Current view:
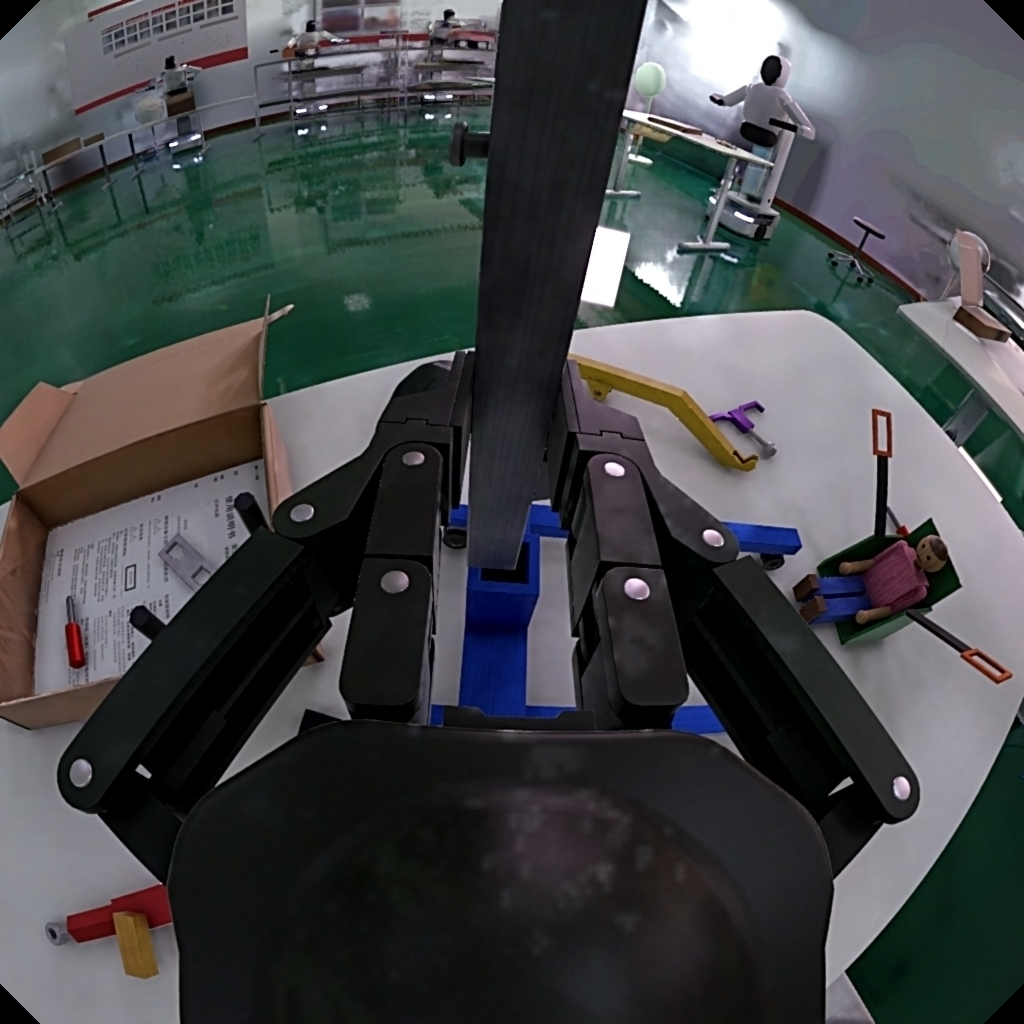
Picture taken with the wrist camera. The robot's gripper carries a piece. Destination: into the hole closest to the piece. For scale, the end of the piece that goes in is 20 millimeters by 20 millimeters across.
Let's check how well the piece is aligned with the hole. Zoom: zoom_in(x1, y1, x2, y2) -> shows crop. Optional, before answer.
zoom_in(350, 440, 590, 680)
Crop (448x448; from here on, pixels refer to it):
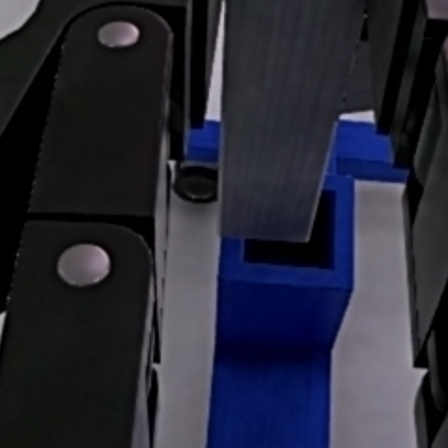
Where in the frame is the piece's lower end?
[264, 200]
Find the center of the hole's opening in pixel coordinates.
[288, 226]
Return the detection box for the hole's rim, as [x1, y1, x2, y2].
[241, 185, 333, 268]
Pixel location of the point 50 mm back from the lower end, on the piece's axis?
[282, 69]
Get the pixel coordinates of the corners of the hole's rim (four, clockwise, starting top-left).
[247, 185], [333, 192], [331, 268], [241, 261]
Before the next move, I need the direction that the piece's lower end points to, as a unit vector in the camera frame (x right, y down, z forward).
[-0.10, 0.52, 0.85]
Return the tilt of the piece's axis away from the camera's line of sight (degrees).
27°
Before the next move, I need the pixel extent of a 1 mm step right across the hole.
4.1
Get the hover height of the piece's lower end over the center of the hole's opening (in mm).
17.9 mm
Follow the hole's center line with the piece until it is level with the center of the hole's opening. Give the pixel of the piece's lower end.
[259, 239]
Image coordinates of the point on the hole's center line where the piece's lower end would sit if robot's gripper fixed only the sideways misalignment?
[295, 186]
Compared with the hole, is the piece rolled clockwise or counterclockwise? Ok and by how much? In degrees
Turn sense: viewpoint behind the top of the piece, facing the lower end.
counterclockwise, 1°
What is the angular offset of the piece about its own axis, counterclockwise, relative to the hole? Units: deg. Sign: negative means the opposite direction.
+1
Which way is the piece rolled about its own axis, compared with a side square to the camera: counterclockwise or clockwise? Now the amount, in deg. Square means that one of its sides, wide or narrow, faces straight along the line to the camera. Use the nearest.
counterclockwise, 4°
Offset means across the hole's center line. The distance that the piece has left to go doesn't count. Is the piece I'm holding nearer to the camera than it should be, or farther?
It's nearer than it should be.
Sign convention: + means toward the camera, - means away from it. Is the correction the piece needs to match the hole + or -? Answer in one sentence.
The correction is -.
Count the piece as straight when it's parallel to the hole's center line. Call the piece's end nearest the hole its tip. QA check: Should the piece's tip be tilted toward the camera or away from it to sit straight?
The tip should be tilted 4° toward the camera.
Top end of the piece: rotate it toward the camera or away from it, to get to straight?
Away
